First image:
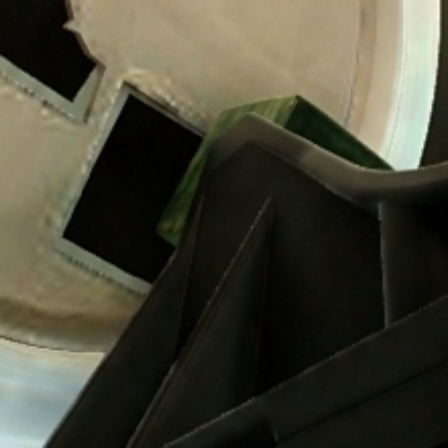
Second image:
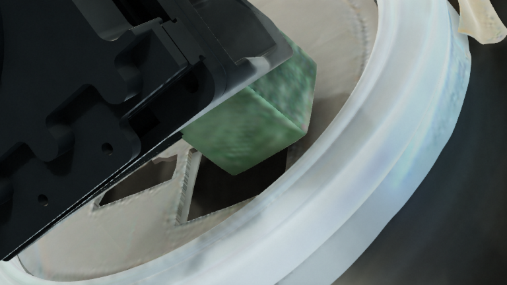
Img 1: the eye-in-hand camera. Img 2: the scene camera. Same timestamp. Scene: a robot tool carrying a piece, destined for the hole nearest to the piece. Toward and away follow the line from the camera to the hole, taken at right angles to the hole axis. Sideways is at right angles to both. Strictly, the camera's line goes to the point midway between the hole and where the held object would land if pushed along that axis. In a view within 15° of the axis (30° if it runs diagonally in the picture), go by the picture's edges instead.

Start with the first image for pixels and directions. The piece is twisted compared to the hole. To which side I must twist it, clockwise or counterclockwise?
Counterclockwise
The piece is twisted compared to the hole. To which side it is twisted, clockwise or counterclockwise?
Clockwise
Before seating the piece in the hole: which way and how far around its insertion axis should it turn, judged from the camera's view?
counterclockwise 7°
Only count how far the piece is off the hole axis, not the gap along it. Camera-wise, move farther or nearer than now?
Nearer
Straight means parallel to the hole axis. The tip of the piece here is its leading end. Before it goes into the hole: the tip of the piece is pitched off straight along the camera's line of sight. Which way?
Away from the lens
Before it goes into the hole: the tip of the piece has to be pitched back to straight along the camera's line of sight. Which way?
Toward the lens
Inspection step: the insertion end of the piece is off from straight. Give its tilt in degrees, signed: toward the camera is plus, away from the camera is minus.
-13°
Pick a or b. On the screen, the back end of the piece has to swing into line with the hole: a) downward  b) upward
a
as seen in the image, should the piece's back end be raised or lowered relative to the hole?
it should be lowered.
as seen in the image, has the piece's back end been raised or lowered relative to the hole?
it's been raised.
